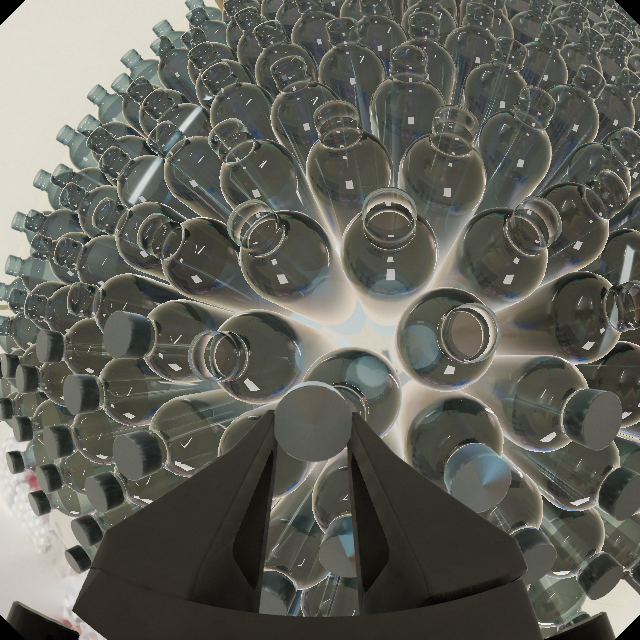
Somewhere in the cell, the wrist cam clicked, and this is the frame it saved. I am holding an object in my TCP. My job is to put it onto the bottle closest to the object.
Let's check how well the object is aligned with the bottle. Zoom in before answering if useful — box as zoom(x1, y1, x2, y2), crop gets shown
zoom(230, 320, 390, 480)
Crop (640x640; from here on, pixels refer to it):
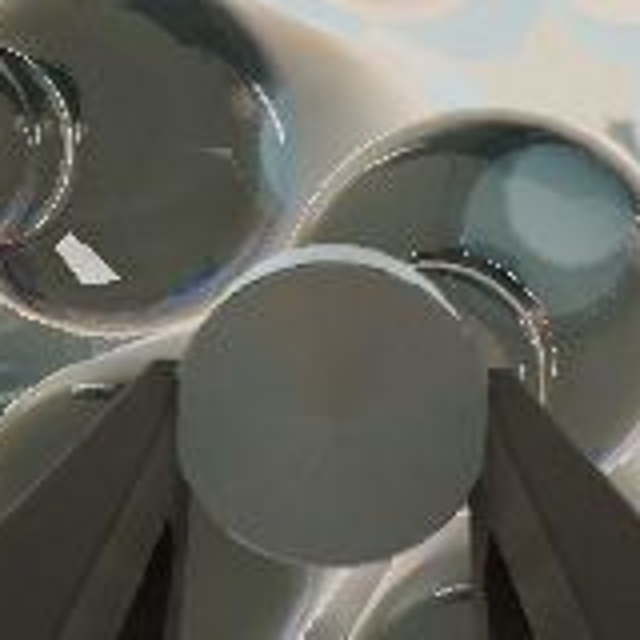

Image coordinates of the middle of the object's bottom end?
(332, 382)

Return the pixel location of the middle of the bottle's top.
(416, 391)

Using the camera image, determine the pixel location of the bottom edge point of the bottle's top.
(415, 504)

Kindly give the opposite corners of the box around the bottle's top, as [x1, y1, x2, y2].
[302, 275, 535, 503]

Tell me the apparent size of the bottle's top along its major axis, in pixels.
235 px

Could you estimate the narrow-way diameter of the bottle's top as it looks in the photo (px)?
225 px

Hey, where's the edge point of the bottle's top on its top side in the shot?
(416, 274)

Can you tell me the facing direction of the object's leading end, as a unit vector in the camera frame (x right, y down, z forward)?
[-0.02, 0.12, 0.99]

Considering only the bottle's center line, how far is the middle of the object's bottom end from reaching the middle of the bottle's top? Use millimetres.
6 mm

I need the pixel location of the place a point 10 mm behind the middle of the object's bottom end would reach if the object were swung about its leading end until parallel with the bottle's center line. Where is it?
(306, 403)

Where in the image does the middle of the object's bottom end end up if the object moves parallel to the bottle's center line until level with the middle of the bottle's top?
(347, 370)

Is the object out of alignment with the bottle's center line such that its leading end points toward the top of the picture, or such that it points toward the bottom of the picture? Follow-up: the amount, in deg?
0°

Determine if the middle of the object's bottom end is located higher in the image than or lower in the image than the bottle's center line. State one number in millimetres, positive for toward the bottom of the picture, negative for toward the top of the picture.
-2

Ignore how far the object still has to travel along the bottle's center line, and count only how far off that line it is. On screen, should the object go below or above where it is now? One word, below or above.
below

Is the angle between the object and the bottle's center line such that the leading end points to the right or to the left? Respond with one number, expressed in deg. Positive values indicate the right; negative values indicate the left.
-13

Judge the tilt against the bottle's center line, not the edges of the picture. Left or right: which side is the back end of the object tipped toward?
Right

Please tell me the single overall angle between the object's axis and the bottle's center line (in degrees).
13°
